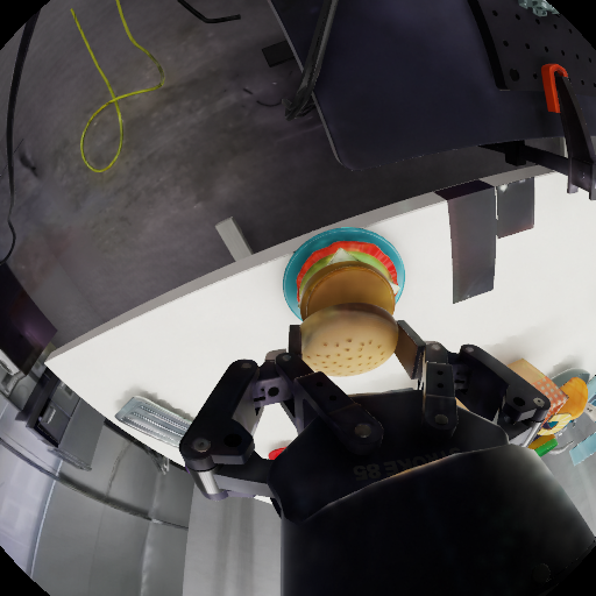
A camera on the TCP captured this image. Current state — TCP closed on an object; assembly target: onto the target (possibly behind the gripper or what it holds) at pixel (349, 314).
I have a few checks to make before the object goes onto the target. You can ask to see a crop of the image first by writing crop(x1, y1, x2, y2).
crop(250, 210, 430, 390)
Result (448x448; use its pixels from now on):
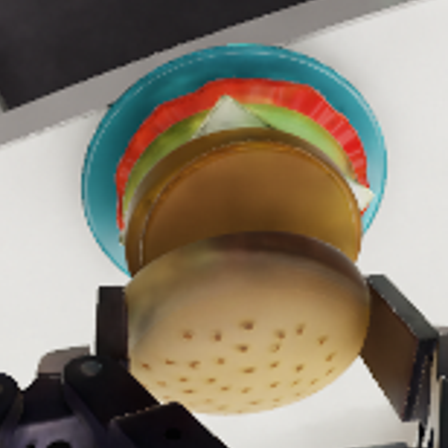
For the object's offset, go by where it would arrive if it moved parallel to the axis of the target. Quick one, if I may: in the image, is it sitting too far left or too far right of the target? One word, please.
left
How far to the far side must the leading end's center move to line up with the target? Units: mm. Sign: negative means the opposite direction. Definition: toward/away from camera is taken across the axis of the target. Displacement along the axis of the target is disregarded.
-7.0
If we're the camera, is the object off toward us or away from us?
away from us
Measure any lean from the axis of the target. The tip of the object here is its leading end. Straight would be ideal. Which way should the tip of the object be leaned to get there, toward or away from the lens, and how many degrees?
Away from the lens, 10°
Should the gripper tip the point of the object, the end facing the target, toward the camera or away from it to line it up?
Away from it
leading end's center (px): (239, 313)
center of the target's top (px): (248, 261)
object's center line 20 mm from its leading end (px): (249, 379)
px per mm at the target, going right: 3.7
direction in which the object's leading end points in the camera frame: [-0.02, -0.73, 0.69]
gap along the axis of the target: 11.9 mm
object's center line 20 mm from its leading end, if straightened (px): (250, 370)
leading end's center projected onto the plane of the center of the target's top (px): (234, 284)
